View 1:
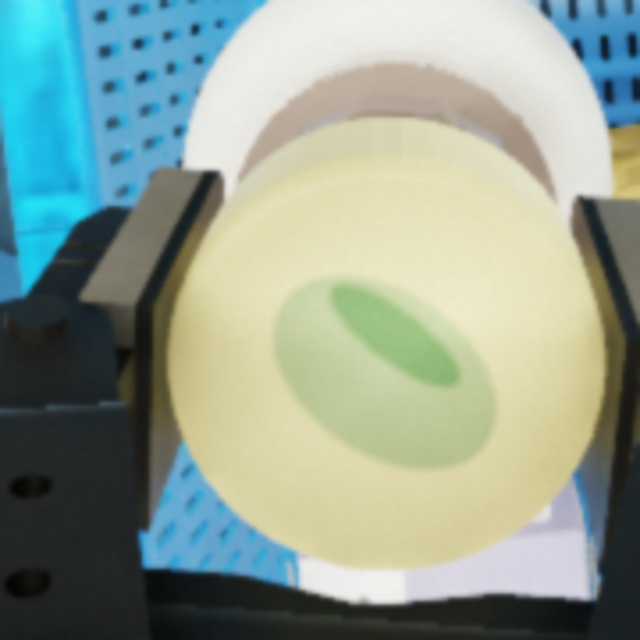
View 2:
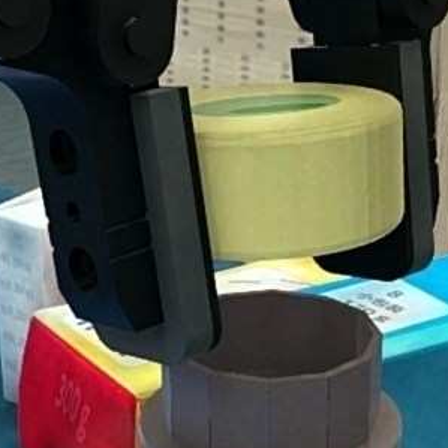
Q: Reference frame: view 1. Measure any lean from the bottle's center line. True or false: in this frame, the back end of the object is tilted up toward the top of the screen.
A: False
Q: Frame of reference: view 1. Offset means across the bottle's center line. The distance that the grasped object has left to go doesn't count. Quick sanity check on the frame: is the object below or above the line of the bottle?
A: Below
